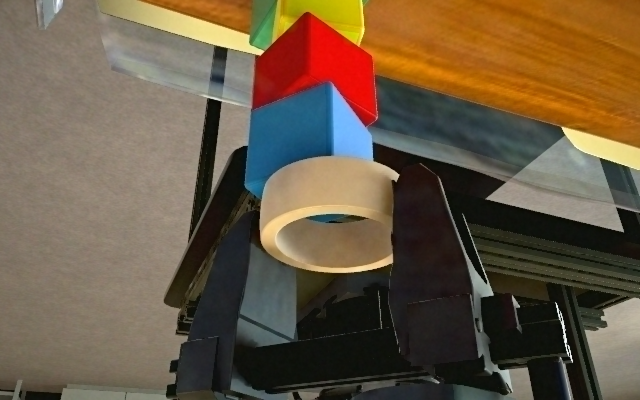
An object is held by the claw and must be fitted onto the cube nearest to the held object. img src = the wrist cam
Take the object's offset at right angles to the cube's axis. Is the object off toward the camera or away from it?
toward

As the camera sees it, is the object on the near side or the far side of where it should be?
the near side

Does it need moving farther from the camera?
Yes.

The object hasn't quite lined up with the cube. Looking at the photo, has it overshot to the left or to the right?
It has overshot to the right.

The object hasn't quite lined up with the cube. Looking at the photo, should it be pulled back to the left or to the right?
It should be pulled back to the left.
